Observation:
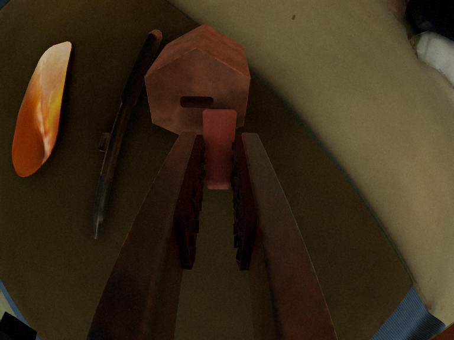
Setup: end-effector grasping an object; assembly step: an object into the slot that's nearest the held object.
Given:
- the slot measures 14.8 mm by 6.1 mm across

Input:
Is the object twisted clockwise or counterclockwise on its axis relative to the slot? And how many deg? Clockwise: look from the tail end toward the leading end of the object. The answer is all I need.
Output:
counterclockwise, 2°

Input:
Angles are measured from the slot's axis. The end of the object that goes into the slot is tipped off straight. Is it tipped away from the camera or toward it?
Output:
toward

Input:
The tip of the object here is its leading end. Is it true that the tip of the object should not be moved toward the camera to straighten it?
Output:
Yes

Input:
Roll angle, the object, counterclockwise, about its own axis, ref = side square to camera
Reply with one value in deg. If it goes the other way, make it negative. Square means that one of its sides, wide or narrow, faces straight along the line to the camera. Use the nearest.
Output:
1

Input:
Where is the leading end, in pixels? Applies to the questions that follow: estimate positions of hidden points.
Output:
[219, 112]

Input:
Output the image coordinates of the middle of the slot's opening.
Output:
[196, 102]

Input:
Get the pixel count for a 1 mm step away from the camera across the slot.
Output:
1.9

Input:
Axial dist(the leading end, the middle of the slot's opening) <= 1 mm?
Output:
no

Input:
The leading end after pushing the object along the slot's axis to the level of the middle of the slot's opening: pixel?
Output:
[219, 101]

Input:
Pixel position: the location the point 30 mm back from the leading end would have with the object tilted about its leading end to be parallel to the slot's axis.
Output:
[218, 168]
